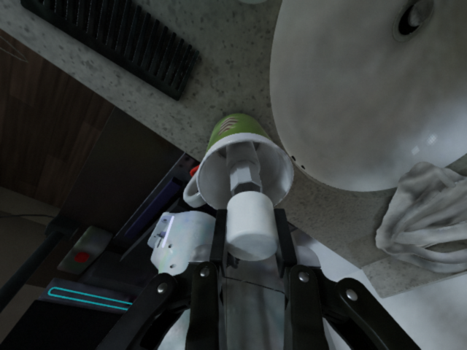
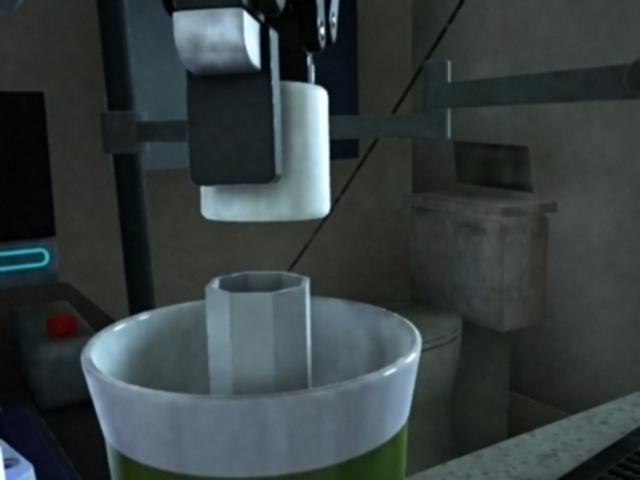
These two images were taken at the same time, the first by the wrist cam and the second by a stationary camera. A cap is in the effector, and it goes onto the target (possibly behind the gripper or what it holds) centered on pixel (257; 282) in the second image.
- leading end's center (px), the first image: (249, 206)
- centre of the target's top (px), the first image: (247, 193)
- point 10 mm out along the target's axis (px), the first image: (248, 201)
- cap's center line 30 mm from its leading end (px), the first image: (251, 242)
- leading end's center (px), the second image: (265, 217)
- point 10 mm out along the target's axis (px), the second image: (256, 245)
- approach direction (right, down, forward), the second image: [0.02, 0.99, 0.17]
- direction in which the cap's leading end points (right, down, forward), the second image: [0.01, 1.00, 0.09]
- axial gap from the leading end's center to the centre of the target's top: 17.8 mm
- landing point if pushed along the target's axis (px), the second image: (268, 282)
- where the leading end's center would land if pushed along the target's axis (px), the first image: (247, 191)

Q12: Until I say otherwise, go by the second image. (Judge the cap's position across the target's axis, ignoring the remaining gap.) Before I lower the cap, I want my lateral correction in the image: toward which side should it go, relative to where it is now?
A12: The left.

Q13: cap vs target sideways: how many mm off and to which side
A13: 2.8 mm, right

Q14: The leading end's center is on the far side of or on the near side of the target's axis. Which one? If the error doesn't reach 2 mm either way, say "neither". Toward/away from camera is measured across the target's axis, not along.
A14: neither

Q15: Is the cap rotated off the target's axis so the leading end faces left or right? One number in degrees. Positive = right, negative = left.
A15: -1

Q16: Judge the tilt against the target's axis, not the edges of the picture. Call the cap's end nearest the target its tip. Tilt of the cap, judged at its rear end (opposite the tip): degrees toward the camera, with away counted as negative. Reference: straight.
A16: -4°

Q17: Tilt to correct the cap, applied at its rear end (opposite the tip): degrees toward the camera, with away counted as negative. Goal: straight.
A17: 4°
